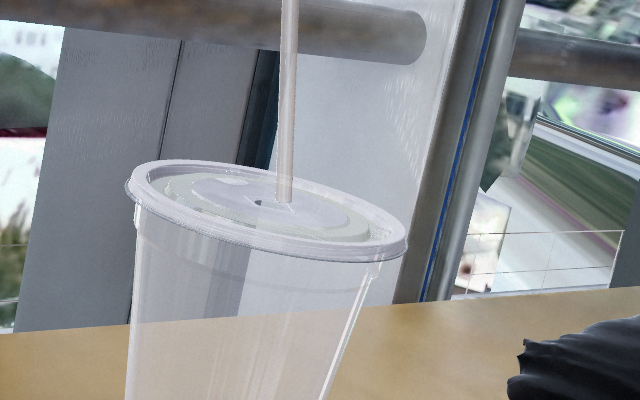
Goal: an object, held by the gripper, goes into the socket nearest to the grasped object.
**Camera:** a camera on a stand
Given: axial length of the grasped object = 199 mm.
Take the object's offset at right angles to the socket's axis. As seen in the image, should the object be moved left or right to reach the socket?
Left

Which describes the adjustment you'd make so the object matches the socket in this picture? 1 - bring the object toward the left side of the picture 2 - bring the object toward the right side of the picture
1

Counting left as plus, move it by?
3.1 mm

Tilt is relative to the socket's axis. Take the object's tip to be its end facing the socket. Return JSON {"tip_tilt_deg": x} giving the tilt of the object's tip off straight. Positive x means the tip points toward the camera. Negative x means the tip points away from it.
{"tip_tilt_deg": 7}

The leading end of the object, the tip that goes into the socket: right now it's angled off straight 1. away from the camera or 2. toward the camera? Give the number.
2

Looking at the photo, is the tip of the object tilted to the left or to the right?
To the right.

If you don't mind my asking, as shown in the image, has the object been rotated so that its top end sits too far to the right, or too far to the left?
Its top end sits 10° too far to the left.

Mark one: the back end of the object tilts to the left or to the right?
left

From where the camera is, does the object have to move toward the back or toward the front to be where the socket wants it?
back
